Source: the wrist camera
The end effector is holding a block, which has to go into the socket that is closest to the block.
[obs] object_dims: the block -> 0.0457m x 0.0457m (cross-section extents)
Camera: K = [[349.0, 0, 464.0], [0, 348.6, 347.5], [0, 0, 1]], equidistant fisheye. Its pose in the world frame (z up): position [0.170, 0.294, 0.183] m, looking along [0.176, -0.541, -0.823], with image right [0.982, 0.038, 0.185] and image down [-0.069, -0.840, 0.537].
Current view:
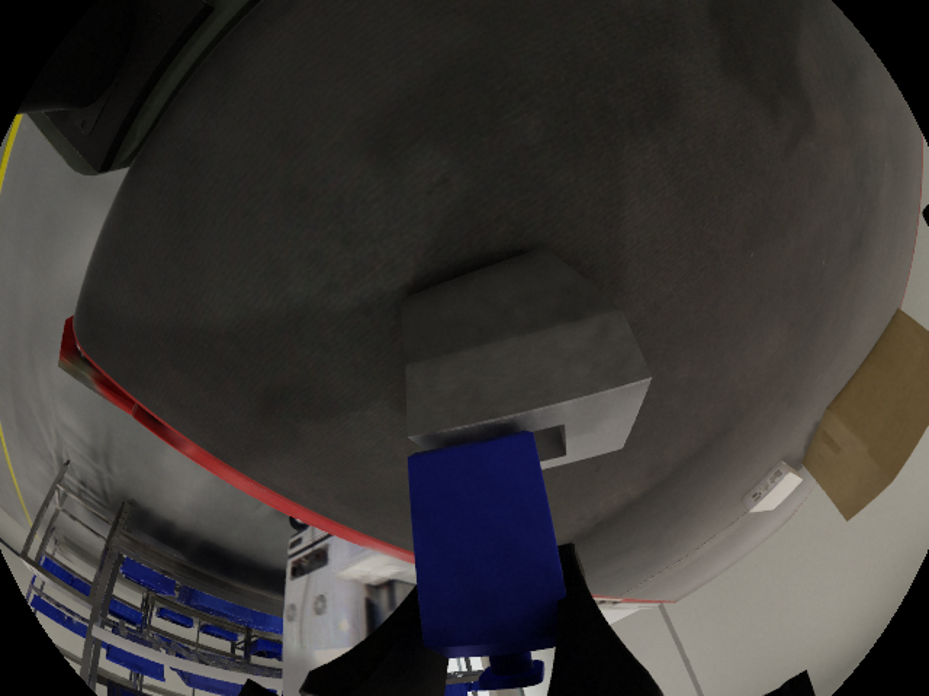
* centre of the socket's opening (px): [515, 453]
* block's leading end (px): [480, 458]
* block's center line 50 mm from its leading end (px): [499, 581]
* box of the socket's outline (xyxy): [449, 423, 566, 474]
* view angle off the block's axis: 72°
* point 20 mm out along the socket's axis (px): [522, 495]
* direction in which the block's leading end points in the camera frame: [-0.12, -0.79, 0.60]
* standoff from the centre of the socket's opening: 5 mm
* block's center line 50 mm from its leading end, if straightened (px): [497, 581]
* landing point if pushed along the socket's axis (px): [479, 446]
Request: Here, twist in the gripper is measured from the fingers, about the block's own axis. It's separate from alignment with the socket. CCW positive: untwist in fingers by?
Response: +10°
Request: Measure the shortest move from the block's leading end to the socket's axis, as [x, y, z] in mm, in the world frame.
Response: [18.8, -13.5, -4.1]
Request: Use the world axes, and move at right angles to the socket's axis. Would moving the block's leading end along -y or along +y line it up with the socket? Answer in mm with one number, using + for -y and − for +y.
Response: 13
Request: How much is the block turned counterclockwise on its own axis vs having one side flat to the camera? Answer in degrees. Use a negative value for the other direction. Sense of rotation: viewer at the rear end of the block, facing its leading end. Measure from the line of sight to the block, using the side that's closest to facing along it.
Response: 9
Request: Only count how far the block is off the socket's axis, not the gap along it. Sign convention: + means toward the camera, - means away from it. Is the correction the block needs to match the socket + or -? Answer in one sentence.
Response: The correction is -.
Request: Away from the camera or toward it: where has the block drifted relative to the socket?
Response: Toward it
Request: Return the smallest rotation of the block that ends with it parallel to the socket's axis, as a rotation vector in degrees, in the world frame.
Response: [1, 0, 0]
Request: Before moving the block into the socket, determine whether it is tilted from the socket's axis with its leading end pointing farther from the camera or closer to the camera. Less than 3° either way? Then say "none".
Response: none
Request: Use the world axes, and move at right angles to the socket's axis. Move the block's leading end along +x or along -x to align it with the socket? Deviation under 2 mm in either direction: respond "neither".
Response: +x
